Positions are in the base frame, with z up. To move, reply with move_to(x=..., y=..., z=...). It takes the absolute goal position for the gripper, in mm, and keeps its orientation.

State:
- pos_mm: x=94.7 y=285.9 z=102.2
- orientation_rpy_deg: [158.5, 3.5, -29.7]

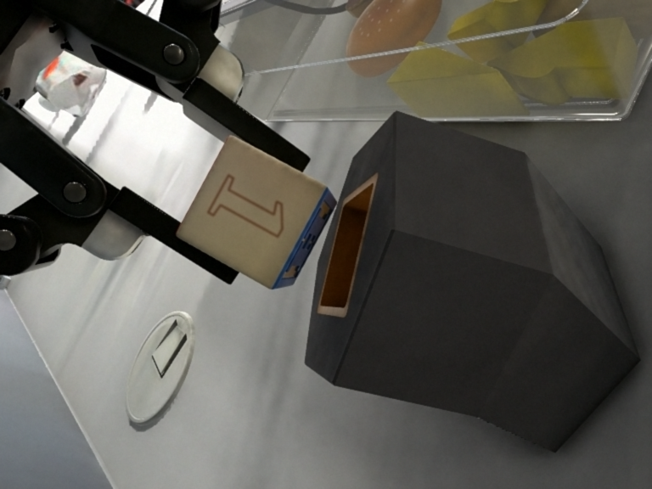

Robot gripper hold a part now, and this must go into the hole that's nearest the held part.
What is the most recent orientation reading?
[158.5, 3.5, -29.7]
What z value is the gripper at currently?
102.2 mm
